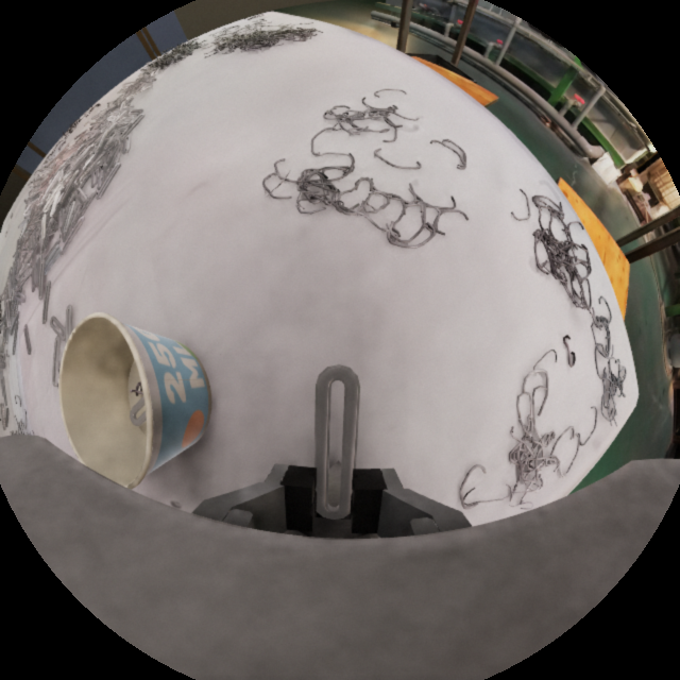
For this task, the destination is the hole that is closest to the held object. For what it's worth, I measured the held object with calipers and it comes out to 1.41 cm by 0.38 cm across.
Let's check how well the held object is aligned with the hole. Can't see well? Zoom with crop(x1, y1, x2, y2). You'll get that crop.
crop(210, 390, 390, 570)
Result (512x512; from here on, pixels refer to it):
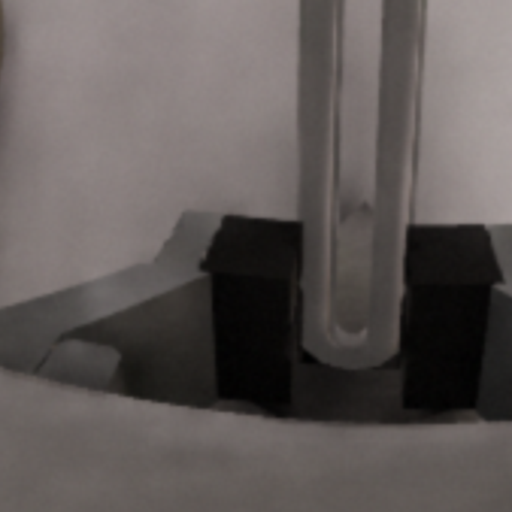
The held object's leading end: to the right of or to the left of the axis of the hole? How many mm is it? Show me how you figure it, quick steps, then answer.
Leading end at [350, 365], hole at [349, 356]
Gap along the axis ≈ 0.4 mm
Pushed straight in, it lands at [350, 367]
Its miss has a component of 1.3 px to the right
Scale that way ≈ 7.4 px/mm
Offset = 1.3 / 7.4 = 0.2 mm
Final answer: 0.2 mm right
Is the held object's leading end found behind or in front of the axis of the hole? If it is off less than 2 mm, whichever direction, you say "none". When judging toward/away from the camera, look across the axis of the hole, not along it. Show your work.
Leading end at [350, 365], hole at [349, 356]
Gap along the axis ≈ 0.4 mm
Pushed straight in, it lands at [350, 367]
Its miss has a component of 10.3 px toward the viewer
Scale that way ≈ 3.82 px/mm
Offset = 10.3 / 3.82 = 2.7 mm
Final answer: in front
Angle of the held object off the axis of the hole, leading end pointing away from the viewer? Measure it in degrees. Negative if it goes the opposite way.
6
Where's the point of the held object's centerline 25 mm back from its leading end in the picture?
[355, 212]
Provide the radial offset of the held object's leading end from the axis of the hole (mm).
2.7
